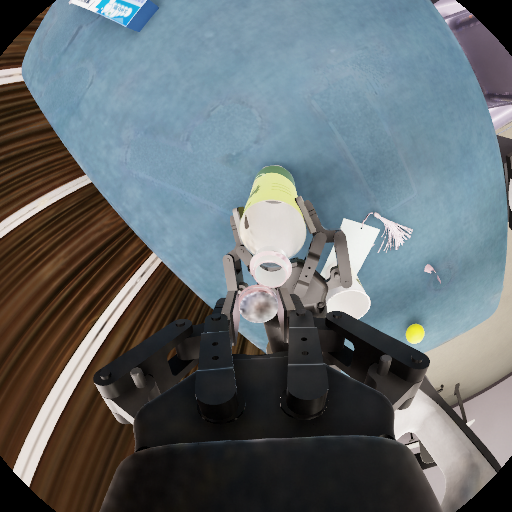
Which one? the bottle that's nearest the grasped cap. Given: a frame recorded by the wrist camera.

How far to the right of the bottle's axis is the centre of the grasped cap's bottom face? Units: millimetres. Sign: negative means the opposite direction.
-5.2
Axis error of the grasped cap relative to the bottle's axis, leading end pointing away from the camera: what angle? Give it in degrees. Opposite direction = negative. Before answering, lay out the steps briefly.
If it were straight, the grasped cap would be seen about 46° from end-on
It's seen about 34° from end-on
Its tail end leans 46 - 34 = 12° nearer to the camera, so its leading end points further from the camera
=> 12
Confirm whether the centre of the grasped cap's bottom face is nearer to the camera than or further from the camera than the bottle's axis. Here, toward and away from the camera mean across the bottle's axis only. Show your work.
Leading end at (257, 301), bottle at (270, 274)
Gap along the axis ≈ 10.7 mm
Pushed straight on, it lands at (259, 291)
Its miss has a component of 18.2 px further from the camera
Scale that way ≈ 1.03 px/mm
Offset = 18.2 / 1.03 = 17.7 mm
=> further
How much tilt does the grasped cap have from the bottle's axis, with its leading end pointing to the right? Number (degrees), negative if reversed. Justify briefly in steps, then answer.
Leading end at (257, 301)
10 mm back along its center line: (258, 309)
If it were straight, that would be at (255, 311)
The difference has a component of 2.0 px to the right
At about 1.46 px/mm, that's 2.0 / 1.46 = 1.4 mm
Its tail end leans asin(1.4 / 10) = 8° that way, so its leading end points to the left
=> -8
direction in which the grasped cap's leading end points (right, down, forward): [-0.01, -0.38, 0.93]
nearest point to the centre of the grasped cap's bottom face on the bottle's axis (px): (268, 284)
